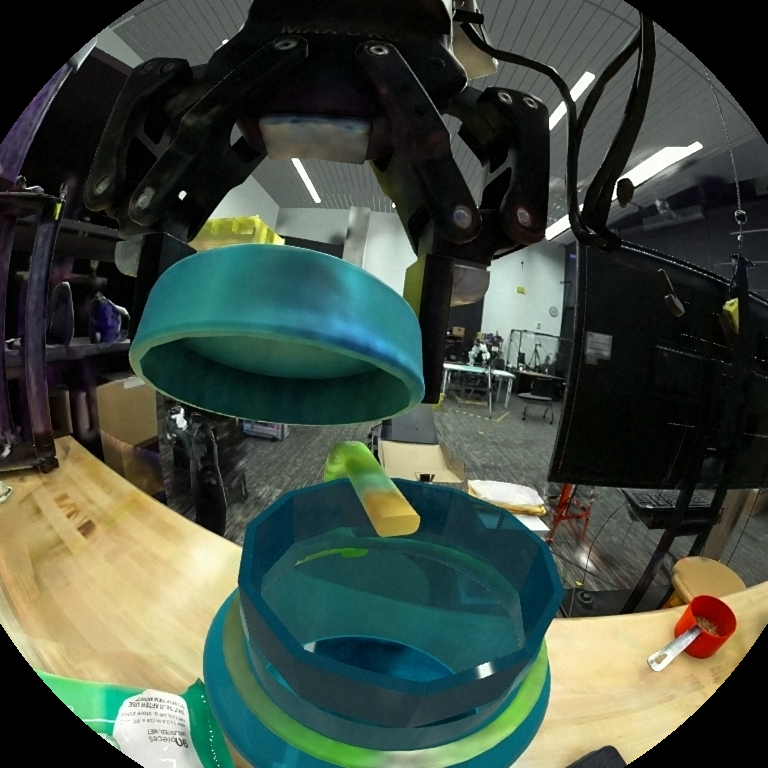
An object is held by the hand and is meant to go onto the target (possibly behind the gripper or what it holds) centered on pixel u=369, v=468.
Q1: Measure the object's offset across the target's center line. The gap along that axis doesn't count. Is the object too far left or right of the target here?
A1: left
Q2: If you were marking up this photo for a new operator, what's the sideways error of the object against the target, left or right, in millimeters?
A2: Left, 25 mm
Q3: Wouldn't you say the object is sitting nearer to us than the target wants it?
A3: Yes
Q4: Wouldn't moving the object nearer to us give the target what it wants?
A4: No
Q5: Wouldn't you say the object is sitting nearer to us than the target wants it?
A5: Yes
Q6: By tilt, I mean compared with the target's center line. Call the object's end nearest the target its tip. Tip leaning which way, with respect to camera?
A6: Toward the camera.
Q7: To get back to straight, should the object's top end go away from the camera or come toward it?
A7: Toward
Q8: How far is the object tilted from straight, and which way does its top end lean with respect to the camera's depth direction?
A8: 27.4 degrees, top end away from the camera
